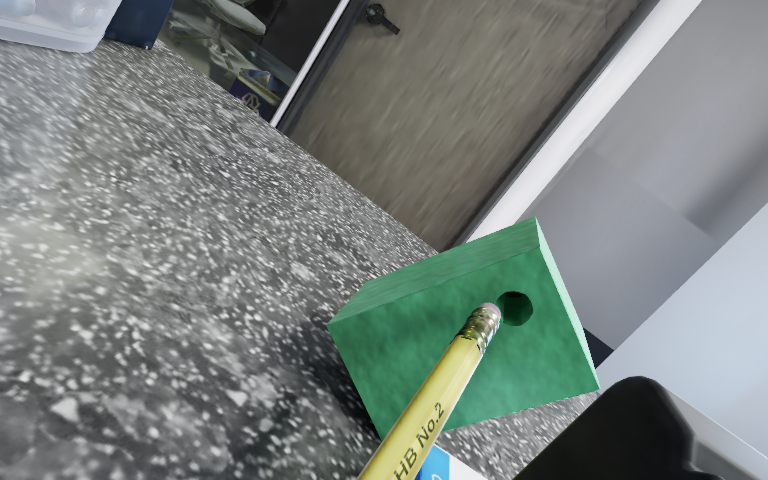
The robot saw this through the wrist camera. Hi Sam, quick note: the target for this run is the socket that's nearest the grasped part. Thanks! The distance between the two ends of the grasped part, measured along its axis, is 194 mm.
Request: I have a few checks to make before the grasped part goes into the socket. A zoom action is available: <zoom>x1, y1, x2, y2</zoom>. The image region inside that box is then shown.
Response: <zoom>440, 230, 600, 390</zoom>
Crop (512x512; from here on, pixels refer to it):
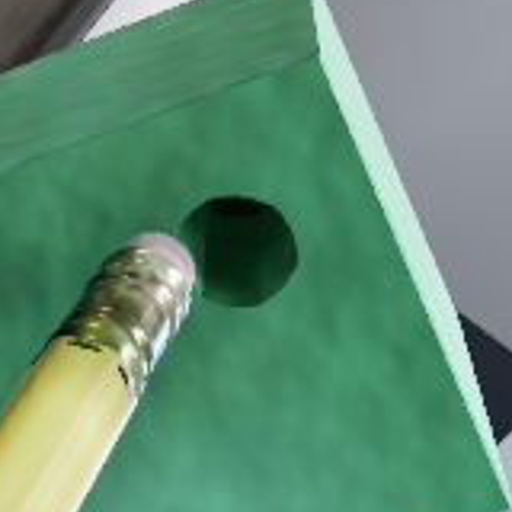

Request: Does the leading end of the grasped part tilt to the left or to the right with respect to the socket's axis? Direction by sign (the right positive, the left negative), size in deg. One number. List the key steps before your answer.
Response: Leading end at (158, 264)
30 mm back along its center line: (35, 459)
If it were straight, that would be at (132, 436)
The difference has a component of 95.1 px to the left
At about 16.04 px/mm, that's 95.1 / 16.04 = 5.9 mm
Its rear end leans asin(5.9 / 30) = 11° that way, so its leading end points to the right
=> 11

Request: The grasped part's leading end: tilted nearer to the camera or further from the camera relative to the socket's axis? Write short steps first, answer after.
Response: Leading end at (158, 264)
30 mm back along its center line: (35, 459)
If it were straight, that would be at (132, 436)
The difference has a component of 42.9 px further from the camera
At about 14.4 px/mm, that's 42.9 / 14.4 = 3.0 mm
Its rear end leans asin(3.0 / 30) = 6° that way, so its leading end points nearer to the camera
=> nearer

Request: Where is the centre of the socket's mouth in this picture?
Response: (234, 252)

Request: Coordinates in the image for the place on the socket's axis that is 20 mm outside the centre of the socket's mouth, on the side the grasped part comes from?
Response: (231, 352)

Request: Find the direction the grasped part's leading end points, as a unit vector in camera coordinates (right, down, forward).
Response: [0.44, -0.30, 0.85]

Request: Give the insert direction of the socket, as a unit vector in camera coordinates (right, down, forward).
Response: [0.25, -0.23, 0.94]

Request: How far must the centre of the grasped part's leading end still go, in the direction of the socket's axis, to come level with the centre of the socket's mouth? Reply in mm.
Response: 4.3 mm

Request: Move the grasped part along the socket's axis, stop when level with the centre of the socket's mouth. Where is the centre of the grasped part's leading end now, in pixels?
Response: (161, 246)

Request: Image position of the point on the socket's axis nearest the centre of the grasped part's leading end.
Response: (234, 271)
